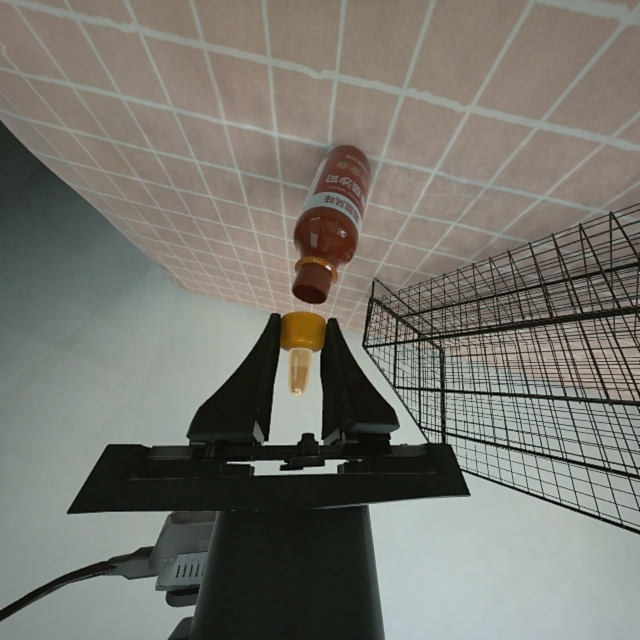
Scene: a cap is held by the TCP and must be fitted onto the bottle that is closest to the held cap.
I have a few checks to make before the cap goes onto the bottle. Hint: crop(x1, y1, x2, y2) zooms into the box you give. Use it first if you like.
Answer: crop(230, 270, 400, 440)
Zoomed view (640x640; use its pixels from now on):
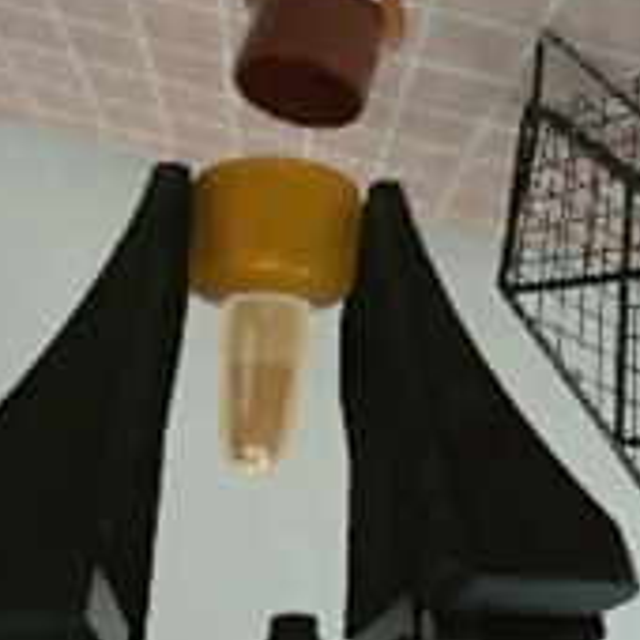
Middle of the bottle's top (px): [297, 93]
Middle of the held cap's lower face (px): [276, 193]
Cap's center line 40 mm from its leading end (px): [263, 411]
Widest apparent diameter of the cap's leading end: 170 px
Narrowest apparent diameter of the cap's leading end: 69 px
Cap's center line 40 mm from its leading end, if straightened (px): [213, 404]
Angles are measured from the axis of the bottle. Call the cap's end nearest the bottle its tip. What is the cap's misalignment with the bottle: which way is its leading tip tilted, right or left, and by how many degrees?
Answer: Left, 12 degrees
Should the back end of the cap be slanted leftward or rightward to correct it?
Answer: It should be slanted leftward.
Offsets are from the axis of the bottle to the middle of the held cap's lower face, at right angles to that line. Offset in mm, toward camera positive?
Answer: -16 mm
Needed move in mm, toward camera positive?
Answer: 16 mm
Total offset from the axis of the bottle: 16 mm
